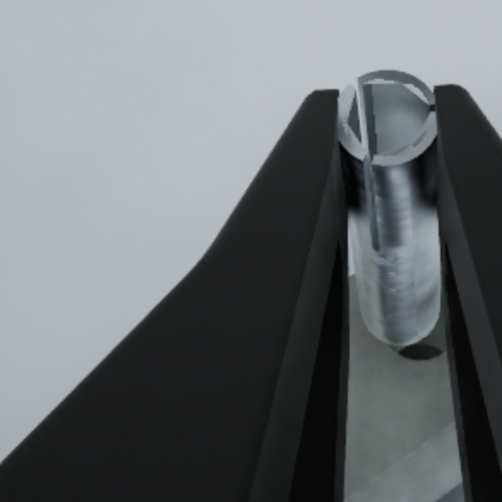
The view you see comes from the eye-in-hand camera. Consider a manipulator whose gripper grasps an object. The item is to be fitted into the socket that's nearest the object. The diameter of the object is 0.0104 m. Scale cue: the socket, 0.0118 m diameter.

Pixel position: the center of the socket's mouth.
(419, 316)
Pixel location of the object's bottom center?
(400, 303)
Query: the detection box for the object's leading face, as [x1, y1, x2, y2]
[360, 263, 440, 345]
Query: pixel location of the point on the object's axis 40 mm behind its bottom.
(389, 151)
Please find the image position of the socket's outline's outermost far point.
(417, 274)
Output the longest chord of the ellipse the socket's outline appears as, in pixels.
86 px
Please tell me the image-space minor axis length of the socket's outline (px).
83 px
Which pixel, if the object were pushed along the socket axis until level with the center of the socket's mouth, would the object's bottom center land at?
(402, 343)
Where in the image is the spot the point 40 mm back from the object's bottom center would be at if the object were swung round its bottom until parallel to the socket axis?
(390, 151)
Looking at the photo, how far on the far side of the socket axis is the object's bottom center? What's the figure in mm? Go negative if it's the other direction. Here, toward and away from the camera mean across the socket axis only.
-3.6
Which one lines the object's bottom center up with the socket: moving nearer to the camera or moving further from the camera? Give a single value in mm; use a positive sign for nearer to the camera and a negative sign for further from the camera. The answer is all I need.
-3.6
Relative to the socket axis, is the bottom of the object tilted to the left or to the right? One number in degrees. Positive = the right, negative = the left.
0
